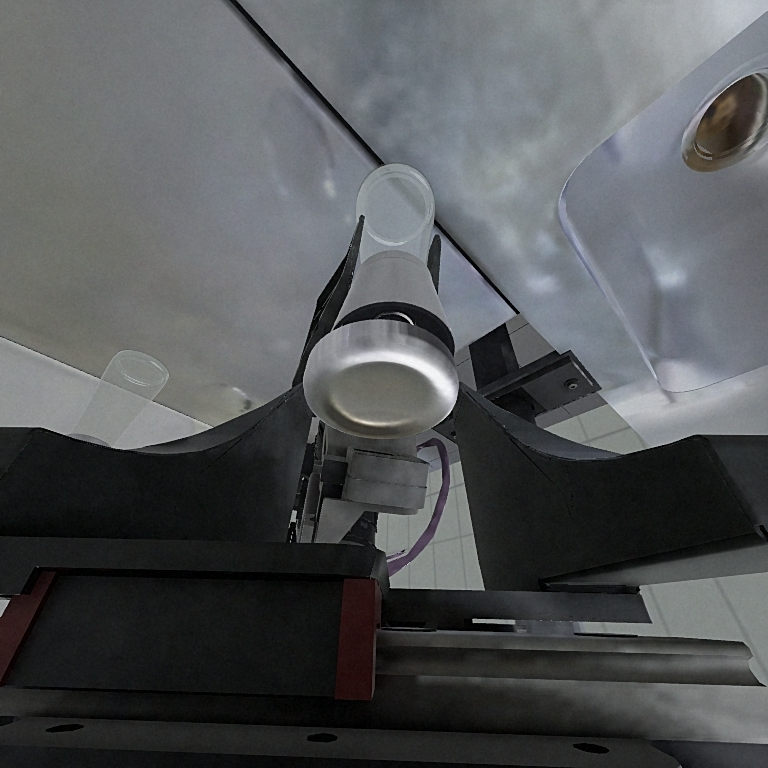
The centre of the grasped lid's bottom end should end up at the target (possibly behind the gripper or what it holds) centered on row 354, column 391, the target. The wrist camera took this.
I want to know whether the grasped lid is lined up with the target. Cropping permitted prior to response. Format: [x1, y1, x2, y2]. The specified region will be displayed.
[260, 210, 530, 480]
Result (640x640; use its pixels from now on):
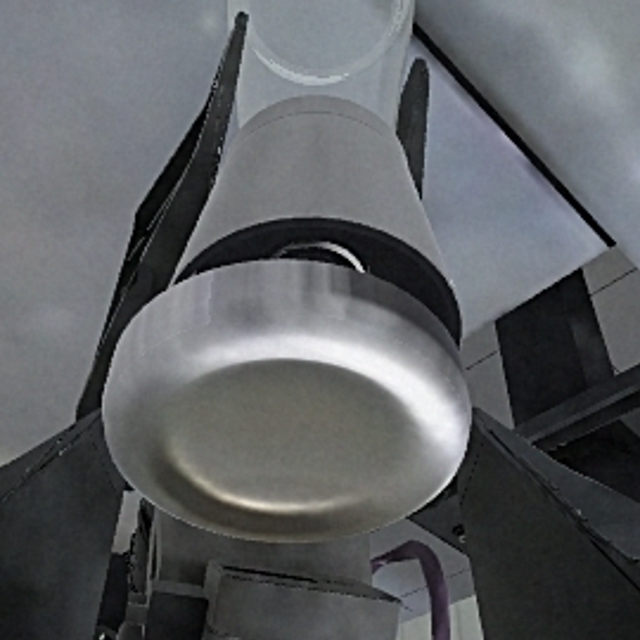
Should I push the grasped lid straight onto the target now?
No. Move the grasped lid 4.2 mm to the right and 4.7 mm away from the viewer. Then slide it straight on.
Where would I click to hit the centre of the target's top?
(311, 342)
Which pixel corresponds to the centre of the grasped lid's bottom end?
(287, 399)
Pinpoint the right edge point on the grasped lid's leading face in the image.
(461, 403)
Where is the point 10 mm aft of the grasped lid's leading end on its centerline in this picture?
(286, 441)
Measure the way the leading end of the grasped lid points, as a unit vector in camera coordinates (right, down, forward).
[0.02, -0.76, 0.65]
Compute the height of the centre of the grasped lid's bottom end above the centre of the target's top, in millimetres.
20.1 mm
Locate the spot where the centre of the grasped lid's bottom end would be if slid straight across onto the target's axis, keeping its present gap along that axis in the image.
(308, 416)
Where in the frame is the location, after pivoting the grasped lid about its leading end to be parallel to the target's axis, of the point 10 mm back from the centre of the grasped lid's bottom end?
(285, 441)
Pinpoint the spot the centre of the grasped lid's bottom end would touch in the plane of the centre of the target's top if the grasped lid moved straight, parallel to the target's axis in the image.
(291, 324)
